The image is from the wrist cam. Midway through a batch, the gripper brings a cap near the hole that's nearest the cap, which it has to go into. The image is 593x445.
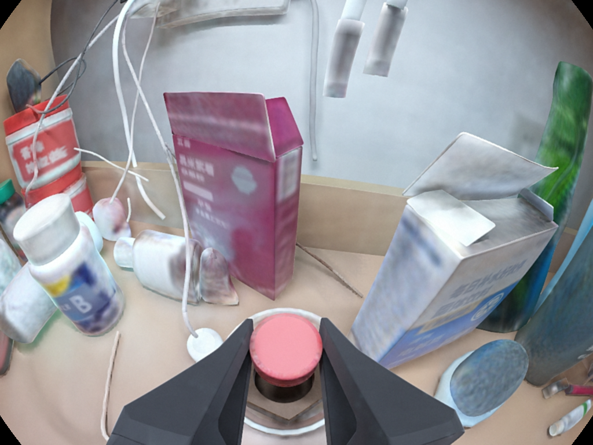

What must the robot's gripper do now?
Tilt the cap's back end 6° away from the camera, pivoting on its lower end. Move the cap 1.6 mm towards the camera. Then push it straight in.
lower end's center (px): (285, 355)
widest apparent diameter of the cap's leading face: 67 px
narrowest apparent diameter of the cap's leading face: 61 px
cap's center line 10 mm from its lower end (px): (285, 349)
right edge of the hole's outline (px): (314, 376)
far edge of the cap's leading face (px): (287, 325)
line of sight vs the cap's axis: 16°
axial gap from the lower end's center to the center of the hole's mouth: 27.7 mm
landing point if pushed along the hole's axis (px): (284, 372)
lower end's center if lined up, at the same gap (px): (285, 358)
